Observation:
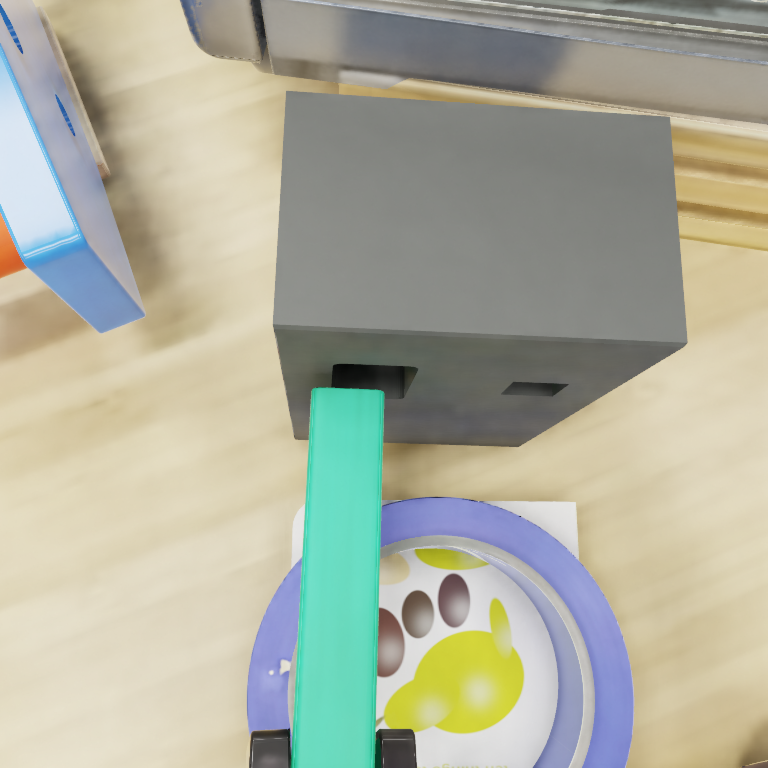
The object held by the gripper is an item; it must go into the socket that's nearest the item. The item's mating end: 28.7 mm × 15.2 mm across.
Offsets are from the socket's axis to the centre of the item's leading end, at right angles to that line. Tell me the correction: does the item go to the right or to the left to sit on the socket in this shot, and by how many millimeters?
To the right, 5.2 millimeters
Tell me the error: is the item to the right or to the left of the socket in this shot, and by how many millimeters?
To the left, 5.2 millimeters
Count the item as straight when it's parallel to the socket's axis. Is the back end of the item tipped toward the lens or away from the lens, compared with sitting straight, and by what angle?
Toward the lens, 3°
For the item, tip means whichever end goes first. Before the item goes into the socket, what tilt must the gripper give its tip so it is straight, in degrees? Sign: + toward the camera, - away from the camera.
+3°
